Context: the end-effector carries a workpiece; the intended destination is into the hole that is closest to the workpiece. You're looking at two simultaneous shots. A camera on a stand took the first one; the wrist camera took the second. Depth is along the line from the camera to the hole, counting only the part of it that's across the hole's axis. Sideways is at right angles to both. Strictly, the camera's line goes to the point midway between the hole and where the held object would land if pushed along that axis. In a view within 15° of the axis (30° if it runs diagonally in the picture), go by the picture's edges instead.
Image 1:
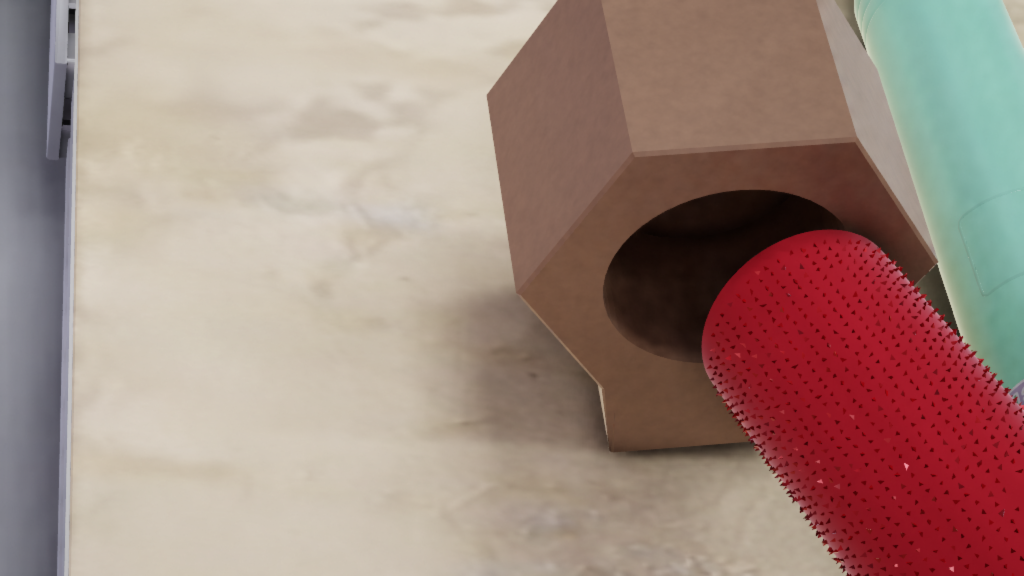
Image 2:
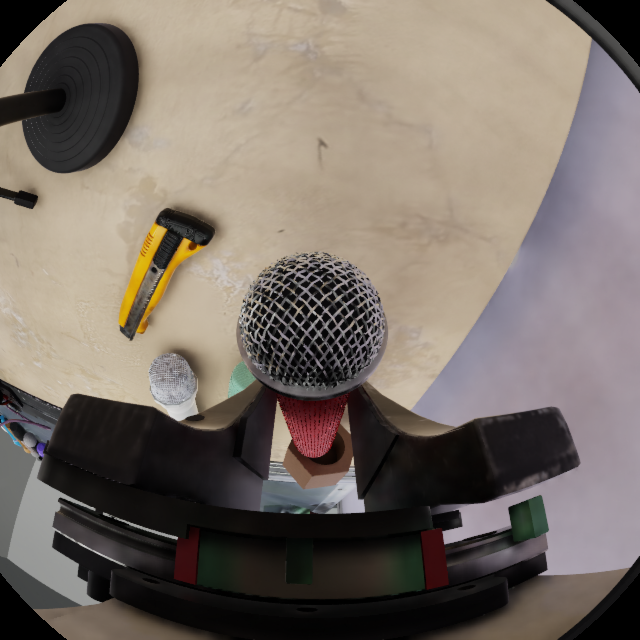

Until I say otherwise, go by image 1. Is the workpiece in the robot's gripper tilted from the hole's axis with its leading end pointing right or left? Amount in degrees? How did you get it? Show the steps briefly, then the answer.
Leading end at x=797, y=317
50 mm back along its center line: x=934, y=489
If it were straight, that would be at x=856, y=548
The difference has a component of 88.5 px right
At about 6.27 px/mm, that's 88.5 / 6.27 = 14.1 mm
Its back end leans asin(14.1 / 50) = 16° that way, so its leading end points left
=> Left, 16 degrees

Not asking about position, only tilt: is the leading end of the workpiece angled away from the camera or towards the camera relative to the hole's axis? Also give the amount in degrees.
Away, 9 degrees

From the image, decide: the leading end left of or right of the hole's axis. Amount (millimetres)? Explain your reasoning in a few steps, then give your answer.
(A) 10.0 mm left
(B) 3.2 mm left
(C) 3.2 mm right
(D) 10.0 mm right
Leading end at x=797, y=317, hole at x=729, y=279
Gap along the axis ≈ 6.0 mm
Pushed straight in, it lands at x=790, y=292
Its miss has a component of 56.5 px right
Scale that way ≈ 5.67 px/mm
Offset = 56.5 / 5.67 = 10.0 mm
=> D

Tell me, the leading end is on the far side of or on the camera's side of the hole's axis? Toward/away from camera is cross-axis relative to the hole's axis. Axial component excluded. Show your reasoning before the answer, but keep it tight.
Image 1: leading end at x=797, y=317, hole at x=729, y=279
Image 2: leading end at x=313, y=439, hole at x=323, y=444
Let g be the gap along the axis, d the offset away from image 1's camera, and s the offset to the right in image 1
s ≈ 10.0 mm
In image 1 it looks 9.3 mm out along the axis: 0.76 g + 0.66 d - 0.01 s = 9.3
In image 2 it looks -11.9 mm across the axis (right is positive): -0.8 d - 0.6 s = -11.9
Solving: g = 6.0 mm, d = 7.4 mm
=> Far side
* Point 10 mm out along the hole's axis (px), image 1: x=739, y=322
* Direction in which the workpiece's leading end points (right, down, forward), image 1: [-0.34, -0.54, 0.77]
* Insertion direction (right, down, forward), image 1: [-0.11, -0.74, 0.67]
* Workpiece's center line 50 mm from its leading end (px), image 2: x=313, y=428
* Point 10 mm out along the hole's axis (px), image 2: x=326, y=441
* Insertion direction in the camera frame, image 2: [-0.21, 0.75, 0.63]
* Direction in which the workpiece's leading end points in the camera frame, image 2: [-0.02, 0.57, 0.82]
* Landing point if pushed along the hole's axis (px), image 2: x=312, y=442
